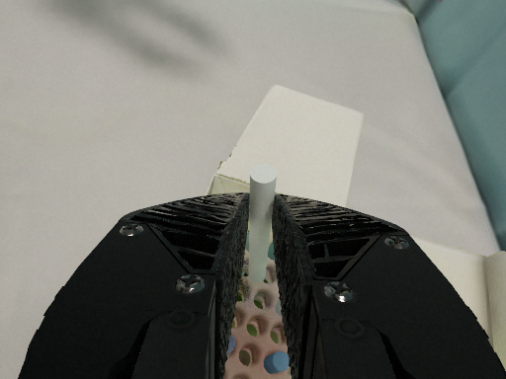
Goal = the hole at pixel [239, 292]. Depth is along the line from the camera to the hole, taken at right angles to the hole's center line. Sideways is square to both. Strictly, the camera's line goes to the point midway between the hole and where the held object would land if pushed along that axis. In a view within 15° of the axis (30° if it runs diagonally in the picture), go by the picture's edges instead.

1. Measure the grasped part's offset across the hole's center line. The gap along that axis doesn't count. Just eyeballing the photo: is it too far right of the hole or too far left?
It's too far right.

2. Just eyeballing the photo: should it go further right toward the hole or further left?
It should go further left.

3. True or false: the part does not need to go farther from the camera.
True

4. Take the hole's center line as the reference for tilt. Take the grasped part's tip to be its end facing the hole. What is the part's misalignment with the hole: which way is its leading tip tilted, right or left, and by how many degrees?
Right, 12 degrees

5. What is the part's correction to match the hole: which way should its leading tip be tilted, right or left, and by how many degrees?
Left, 12 degrees

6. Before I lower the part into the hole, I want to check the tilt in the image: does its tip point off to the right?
Yes

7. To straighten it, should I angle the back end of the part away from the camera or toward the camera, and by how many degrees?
Toward the camera, 5 degrees
